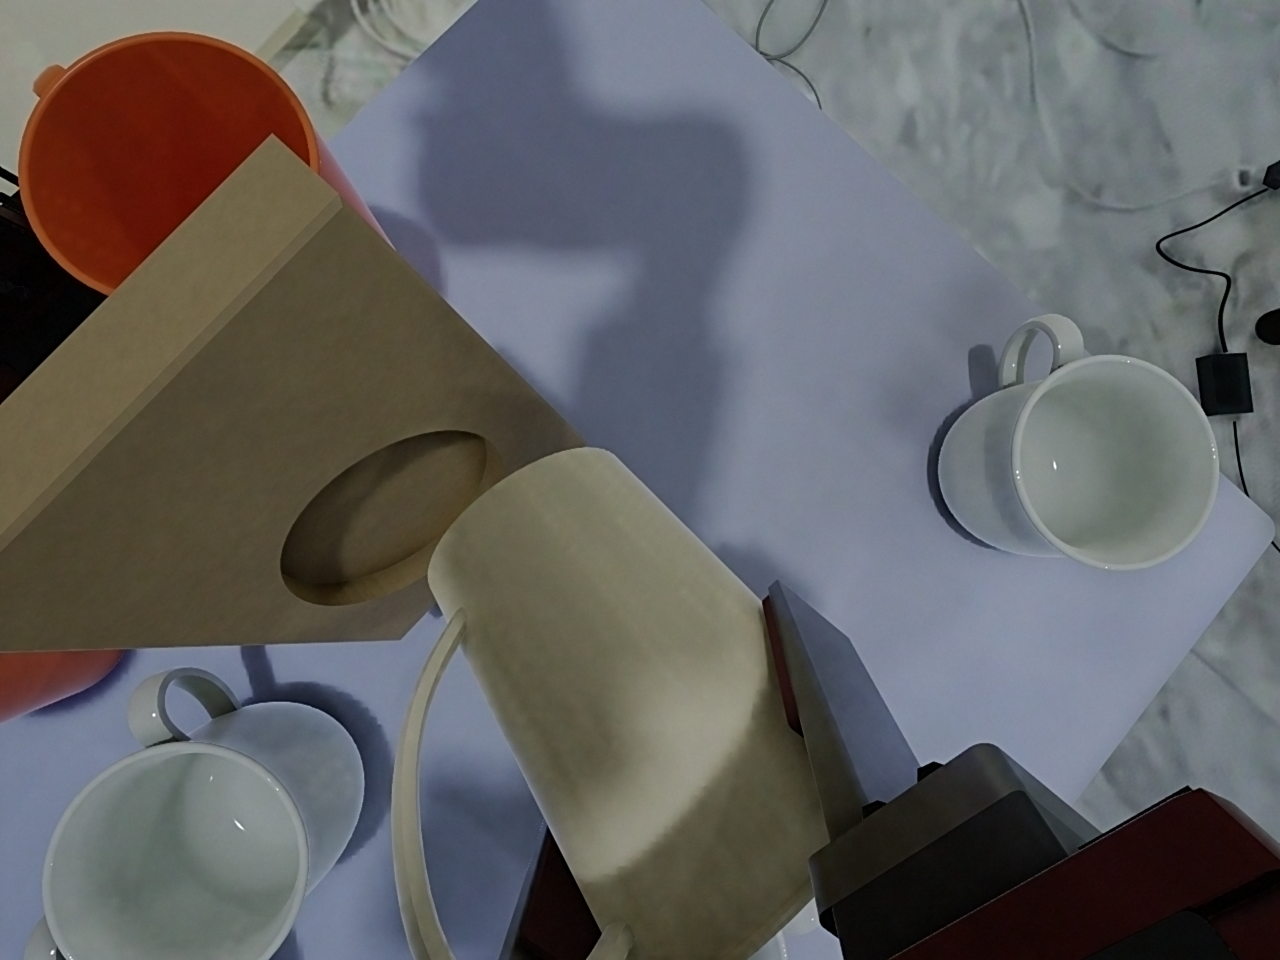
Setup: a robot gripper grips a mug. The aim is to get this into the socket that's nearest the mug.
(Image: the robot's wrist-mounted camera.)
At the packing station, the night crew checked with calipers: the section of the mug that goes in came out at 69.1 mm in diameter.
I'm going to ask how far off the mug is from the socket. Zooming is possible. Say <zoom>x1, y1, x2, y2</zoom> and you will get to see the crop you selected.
<zoom>0, 180, 780, 960</zoom>
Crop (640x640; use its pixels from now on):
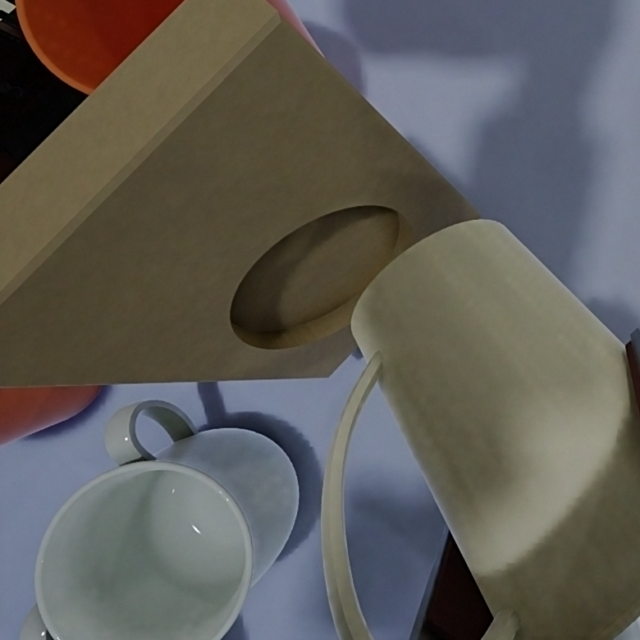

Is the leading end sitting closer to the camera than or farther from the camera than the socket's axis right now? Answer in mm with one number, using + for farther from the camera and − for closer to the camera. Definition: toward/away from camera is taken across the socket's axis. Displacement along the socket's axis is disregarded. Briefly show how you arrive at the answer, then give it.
Leading end at (437, 285), socket at (334, 280)
Gap along the axis ≈ 27.6 mm
Pushed straight in, it lands at (395, 239)
Its miss has a component of 4.3 px farther from the camera
Scale that way ≈ 1.44 px/mm
Offset = 4.3 / 1.44 = 3.0 mm
So: 3.0

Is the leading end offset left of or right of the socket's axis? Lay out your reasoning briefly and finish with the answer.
Leading end at (437, 285), socket at (334, 280)
Gap along the axis ≈ 27.6 mm
Pushed straight in, it lands at (395, 239)
Its miss has a component of 72.5 px right
Scale that way ≈ 2.68 px/mm
Offset = 72.5 / 2.68 = 27.1 mm
So: right

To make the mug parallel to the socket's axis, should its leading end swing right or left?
left

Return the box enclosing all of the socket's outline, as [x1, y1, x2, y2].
[230, 206, 412, 349]

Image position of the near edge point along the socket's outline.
(284, 236)

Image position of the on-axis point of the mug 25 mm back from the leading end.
(474, 336)

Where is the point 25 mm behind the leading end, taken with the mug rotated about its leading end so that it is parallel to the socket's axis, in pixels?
(480, 331)

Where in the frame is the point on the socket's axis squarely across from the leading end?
(376, 331)

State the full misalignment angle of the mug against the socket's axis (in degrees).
6
